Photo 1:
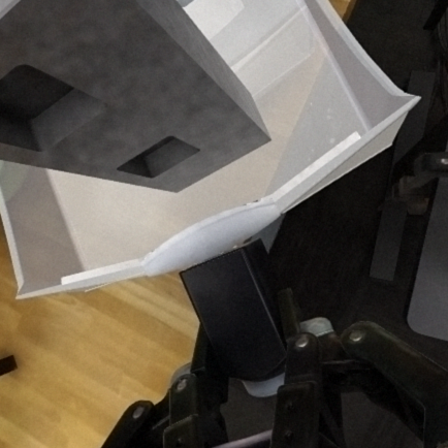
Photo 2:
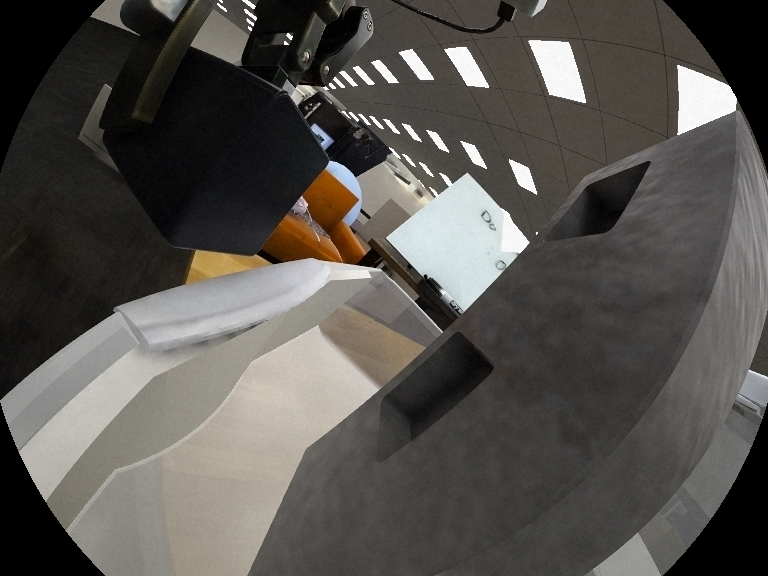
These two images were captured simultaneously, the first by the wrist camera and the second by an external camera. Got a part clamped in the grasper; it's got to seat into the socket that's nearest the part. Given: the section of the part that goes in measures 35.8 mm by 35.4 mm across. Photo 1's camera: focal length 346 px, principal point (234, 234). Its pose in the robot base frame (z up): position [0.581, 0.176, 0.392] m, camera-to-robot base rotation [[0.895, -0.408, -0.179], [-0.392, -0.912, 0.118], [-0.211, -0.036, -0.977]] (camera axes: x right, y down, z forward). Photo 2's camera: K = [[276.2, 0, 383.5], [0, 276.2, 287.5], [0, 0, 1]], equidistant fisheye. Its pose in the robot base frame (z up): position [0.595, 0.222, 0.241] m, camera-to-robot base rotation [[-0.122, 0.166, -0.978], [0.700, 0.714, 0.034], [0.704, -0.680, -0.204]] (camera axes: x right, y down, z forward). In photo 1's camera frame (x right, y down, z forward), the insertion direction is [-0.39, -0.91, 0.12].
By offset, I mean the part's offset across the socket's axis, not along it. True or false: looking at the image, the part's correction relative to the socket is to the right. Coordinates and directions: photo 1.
False
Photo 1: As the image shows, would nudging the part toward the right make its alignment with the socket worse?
Yes
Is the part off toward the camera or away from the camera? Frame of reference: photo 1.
toward the camera
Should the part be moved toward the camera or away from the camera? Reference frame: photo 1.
away from the camera
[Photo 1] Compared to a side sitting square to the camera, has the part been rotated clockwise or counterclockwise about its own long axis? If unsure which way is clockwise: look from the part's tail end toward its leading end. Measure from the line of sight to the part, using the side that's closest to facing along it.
Counterclockwise
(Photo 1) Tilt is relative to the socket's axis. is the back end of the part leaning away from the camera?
yes
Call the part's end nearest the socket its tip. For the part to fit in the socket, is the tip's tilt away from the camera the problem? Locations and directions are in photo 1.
No
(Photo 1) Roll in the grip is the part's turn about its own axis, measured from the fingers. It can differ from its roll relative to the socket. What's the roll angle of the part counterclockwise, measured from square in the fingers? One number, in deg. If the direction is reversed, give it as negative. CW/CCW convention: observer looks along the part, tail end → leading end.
8.0
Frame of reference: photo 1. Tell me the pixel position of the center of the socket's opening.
(160, 159)
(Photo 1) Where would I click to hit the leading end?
(221, 253)
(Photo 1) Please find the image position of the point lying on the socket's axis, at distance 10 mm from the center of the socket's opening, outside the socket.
(167, 175)
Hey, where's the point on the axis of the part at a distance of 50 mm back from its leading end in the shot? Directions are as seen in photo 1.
(260, 347)
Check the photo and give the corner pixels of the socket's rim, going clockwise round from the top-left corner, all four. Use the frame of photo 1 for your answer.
(114, 169), (170, 134), (201, 150), (152, 178)
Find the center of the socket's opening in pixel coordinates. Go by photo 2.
(425, 388)
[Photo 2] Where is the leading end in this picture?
(263, 192)
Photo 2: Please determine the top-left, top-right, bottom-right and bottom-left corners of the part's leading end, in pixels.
(286, 86), (332, 161), (255, 258), (164, 248)
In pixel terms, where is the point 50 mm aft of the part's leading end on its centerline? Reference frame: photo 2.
(173, 114)
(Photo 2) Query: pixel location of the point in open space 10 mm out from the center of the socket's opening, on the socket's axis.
(400, 365)
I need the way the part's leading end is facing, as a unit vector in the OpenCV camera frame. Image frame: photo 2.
[0.76, 0.65, -0.02]
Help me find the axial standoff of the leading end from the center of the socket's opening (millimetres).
62.4 mm
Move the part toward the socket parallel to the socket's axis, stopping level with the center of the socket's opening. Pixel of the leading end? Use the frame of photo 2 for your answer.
(459, 392)
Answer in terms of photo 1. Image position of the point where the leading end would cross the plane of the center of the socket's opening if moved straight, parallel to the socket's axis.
(174, 142)
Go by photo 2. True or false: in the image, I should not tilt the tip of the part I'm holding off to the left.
False
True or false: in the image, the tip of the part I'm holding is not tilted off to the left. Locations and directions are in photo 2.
True
